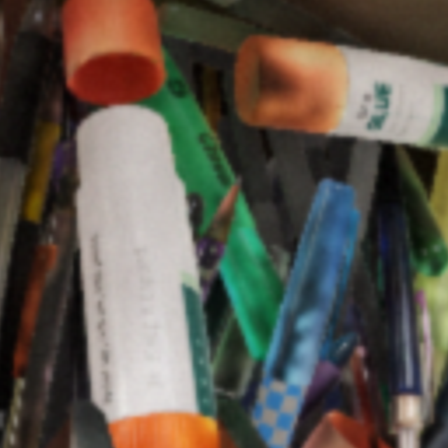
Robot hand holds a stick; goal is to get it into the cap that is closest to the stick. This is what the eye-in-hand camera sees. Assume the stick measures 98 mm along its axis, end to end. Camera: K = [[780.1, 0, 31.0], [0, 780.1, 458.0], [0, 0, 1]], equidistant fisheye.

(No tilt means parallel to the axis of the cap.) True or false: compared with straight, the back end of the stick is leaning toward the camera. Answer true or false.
true
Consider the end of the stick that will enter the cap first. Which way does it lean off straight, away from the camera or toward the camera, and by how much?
Away from the camera, 8°
